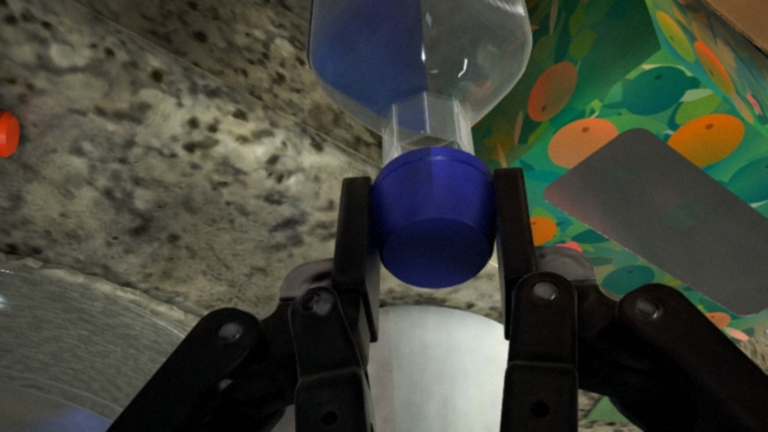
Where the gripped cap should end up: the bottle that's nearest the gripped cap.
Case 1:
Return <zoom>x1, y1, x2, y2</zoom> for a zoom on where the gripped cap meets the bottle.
<zoom>250, 0, 600, 350</zoom>
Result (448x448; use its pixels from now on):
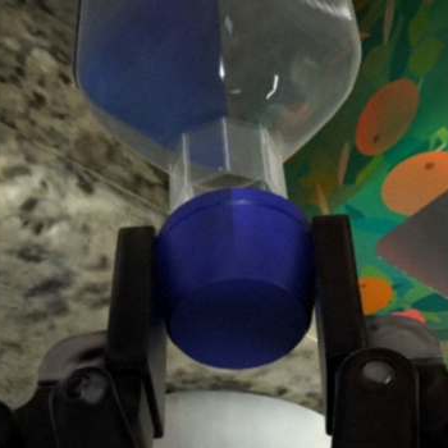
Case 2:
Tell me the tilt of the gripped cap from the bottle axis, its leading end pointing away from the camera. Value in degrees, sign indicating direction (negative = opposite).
4.2
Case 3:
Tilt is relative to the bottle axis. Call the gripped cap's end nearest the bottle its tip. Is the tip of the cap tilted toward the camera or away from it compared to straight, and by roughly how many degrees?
Away from the camera, 4.2°
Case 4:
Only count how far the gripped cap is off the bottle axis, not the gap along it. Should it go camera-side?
No.
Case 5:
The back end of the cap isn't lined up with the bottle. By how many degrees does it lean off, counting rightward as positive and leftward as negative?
-1.6°
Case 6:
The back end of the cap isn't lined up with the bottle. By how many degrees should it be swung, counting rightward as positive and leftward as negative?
+1.6°
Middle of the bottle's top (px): (228, 212)
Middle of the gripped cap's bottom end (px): (235, 245)
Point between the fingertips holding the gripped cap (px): (237, 259)
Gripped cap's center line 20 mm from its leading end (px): (238, 319)
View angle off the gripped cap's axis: 43.2°
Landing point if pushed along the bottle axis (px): (229, 178)
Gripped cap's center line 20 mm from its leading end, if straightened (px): (241, 324)
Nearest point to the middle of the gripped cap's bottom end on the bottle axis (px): (234, 278)
